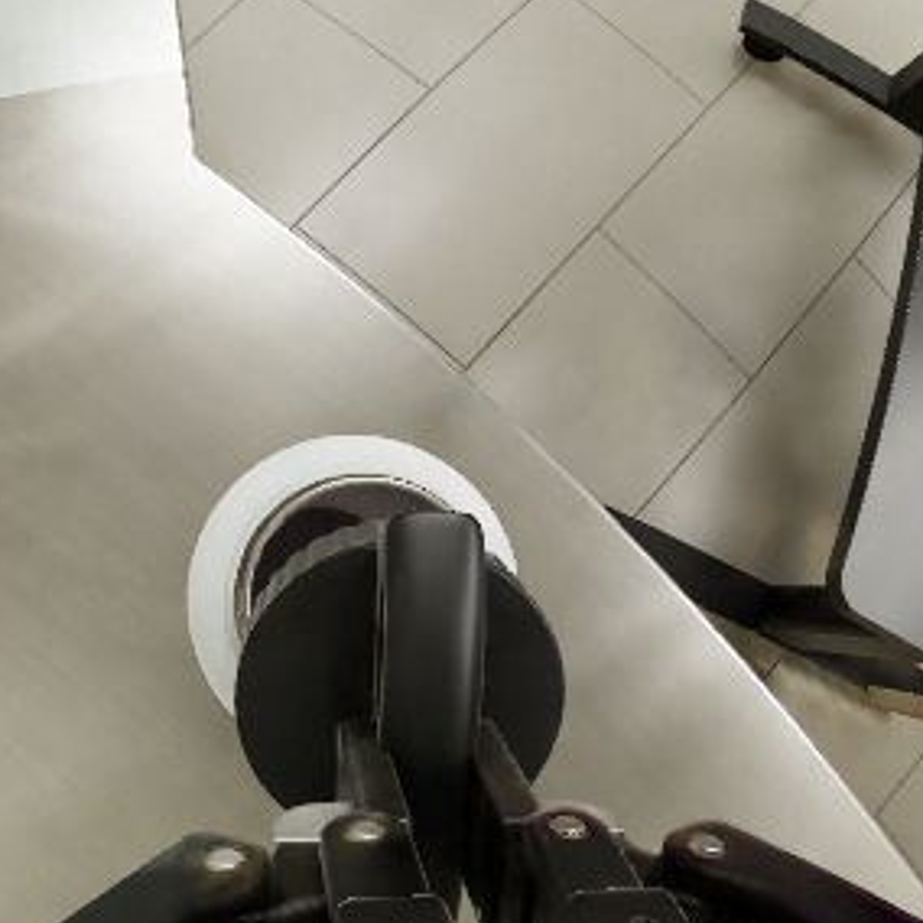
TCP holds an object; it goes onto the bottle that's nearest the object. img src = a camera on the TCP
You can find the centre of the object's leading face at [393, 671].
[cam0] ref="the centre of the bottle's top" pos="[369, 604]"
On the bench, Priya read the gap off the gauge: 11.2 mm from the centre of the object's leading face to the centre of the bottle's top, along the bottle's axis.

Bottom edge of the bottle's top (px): [367, 732]
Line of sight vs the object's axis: 21 degrees
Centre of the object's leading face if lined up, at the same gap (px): [375, 604]
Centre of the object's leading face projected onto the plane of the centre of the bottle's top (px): [387, 667]
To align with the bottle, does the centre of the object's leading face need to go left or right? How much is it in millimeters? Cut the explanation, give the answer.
Left, 4.4 mm
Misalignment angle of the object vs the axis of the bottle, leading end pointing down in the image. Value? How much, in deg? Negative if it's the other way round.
-15
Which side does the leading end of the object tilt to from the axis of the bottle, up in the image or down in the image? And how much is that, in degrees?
Up, 15 degrees
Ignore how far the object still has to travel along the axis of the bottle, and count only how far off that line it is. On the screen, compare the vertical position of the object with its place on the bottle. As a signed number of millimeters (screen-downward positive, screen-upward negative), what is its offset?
+14.5 mm
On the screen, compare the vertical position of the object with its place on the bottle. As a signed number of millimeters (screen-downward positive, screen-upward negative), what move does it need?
-14.5 mm
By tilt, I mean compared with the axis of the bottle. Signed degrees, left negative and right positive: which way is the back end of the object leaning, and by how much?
-2°
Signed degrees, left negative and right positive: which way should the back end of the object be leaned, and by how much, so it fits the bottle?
+2°
